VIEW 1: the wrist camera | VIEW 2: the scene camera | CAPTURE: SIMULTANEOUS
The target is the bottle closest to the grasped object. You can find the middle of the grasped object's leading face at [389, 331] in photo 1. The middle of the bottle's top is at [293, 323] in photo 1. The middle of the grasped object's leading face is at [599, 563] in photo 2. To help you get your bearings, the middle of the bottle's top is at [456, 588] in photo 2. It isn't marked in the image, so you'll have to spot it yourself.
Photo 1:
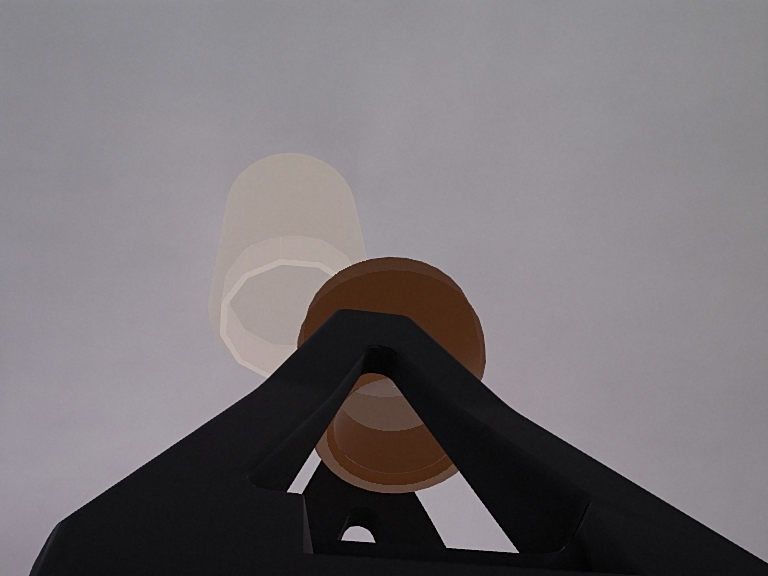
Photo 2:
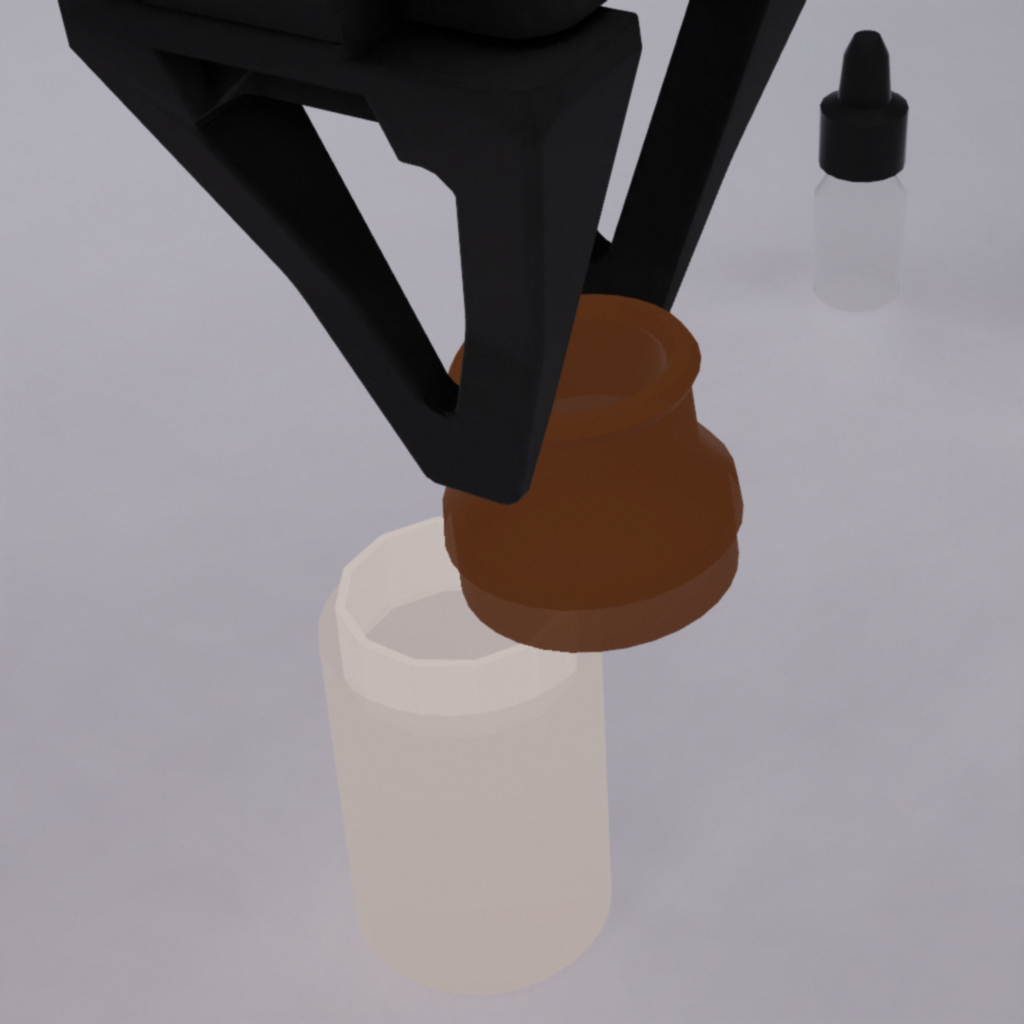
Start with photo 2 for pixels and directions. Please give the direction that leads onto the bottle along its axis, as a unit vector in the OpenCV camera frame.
[0.05, 0.80, 0.60]
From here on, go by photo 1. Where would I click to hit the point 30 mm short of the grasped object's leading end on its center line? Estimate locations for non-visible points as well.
[397, 420]
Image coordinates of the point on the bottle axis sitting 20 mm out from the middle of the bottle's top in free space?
[294, 375]
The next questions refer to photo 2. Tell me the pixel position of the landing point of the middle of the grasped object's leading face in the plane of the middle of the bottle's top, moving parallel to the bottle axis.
[601, 615]
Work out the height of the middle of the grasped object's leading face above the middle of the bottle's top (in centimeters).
0.93 cm
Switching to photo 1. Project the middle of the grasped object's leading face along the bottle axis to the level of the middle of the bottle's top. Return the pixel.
[384, 309]
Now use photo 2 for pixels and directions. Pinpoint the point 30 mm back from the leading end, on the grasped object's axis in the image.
[574, 381]
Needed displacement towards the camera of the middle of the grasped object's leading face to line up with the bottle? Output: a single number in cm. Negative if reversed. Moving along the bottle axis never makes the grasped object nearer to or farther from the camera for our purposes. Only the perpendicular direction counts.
-0.80
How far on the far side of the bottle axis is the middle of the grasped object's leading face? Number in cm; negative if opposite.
-0.80
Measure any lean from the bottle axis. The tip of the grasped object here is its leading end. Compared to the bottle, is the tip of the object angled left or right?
Right.
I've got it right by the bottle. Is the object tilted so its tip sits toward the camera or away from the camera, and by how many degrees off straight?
Tip toward the camera, 2°
